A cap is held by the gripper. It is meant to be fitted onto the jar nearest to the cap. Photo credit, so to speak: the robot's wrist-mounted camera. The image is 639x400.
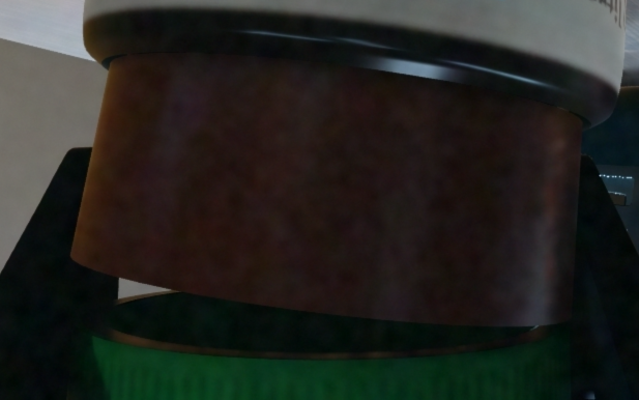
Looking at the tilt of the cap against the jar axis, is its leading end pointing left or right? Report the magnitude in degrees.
left, 6°
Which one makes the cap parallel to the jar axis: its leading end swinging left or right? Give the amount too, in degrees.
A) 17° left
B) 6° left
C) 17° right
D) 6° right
D
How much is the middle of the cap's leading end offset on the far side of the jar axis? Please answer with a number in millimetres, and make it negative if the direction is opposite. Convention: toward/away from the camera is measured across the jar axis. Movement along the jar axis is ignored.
18.9
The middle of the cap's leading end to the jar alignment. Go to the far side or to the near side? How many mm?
near side, 18.9 mm
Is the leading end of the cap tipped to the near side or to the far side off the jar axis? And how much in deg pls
near side, 1°
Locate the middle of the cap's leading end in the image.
(325, 309)
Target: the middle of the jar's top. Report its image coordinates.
(323, 278)
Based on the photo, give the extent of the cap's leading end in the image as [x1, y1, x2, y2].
[72, 282, 569, 359]
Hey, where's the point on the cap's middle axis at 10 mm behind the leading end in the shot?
(323, 386)
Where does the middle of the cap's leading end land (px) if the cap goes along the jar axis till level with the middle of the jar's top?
(331, 266)
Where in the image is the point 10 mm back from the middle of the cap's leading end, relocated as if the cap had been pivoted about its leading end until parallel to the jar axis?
(315, 385)
